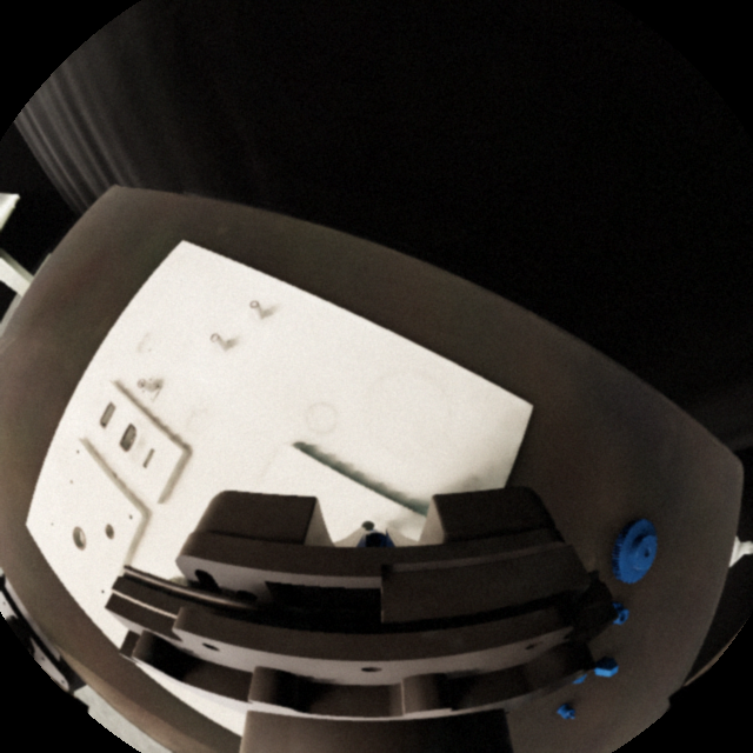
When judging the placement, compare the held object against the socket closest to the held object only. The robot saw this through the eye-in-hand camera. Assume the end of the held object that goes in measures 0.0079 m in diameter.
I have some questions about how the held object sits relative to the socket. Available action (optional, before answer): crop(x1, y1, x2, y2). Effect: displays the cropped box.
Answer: crop(310, 490, 430, 610)
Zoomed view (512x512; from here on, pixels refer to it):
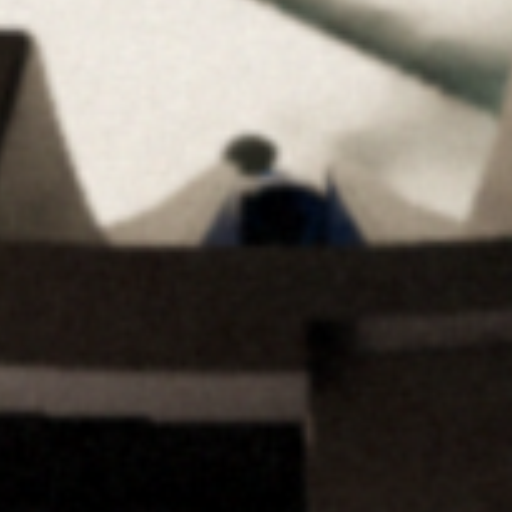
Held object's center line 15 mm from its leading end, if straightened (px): (281, 214)
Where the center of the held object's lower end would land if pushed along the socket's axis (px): (273, 182)
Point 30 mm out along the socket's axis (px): (256, 197)
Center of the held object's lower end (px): (276, 195)
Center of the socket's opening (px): (251, 162)
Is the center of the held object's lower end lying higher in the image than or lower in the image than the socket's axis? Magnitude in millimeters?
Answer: 3.1 mm lower
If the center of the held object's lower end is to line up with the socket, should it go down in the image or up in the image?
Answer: Up
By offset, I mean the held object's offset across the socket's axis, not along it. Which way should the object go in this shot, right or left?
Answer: It should go left.
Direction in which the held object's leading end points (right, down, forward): [-0.04, 0.35, 0.94]
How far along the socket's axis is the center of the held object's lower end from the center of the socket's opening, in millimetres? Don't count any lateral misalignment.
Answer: Unclear when looking along the axis: about 0 to 18 mm. A side view would help.
